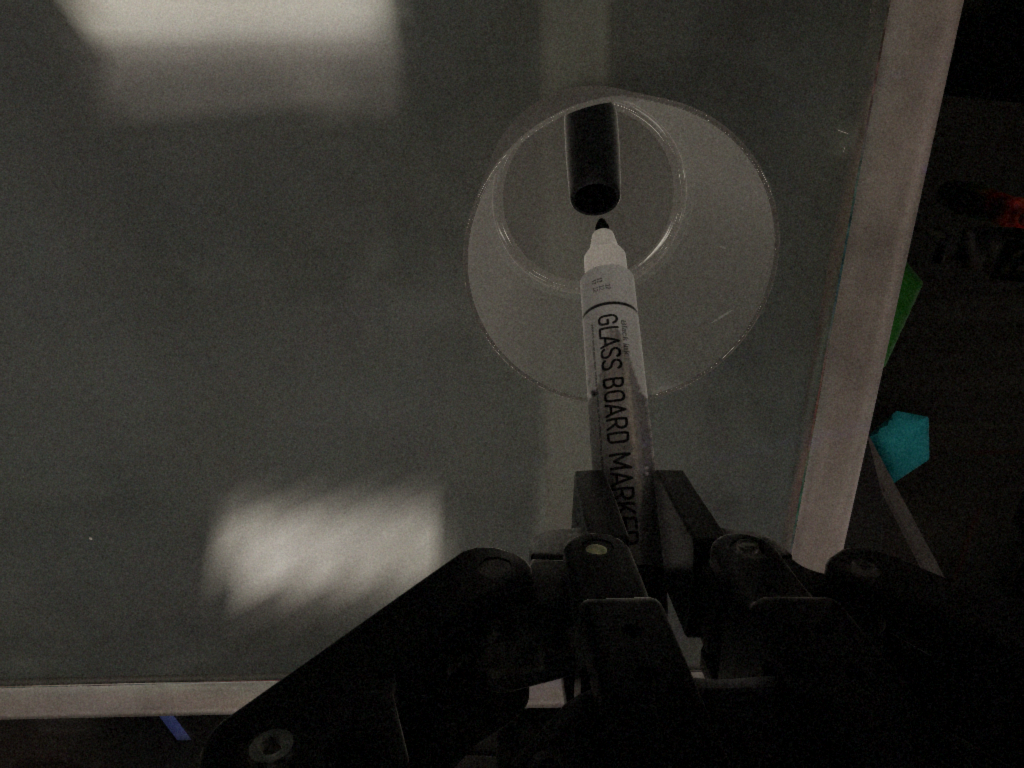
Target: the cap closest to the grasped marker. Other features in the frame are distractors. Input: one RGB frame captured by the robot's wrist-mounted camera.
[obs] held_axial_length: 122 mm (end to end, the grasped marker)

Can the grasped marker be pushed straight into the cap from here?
Yes. It's lined up and straight, so slide it straight in.
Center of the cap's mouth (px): (595, 199)
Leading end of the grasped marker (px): (601, 219)
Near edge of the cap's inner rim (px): (594, 183)
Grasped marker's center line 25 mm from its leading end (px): (607, 283)
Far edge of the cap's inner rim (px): (596, 213)
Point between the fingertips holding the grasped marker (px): (626, 506)
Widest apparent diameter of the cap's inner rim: 43 px
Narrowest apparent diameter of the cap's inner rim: 30 px
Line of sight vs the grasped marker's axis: 47 degrees
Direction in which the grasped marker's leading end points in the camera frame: [0.00, -0.87, 0.50]
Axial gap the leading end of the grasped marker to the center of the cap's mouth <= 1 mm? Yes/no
No
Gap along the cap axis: 9.1 mm
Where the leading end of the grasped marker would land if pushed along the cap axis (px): (599, 197)
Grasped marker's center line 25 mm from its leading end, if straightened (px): (605, 285)
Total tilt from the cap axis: 2 degrees
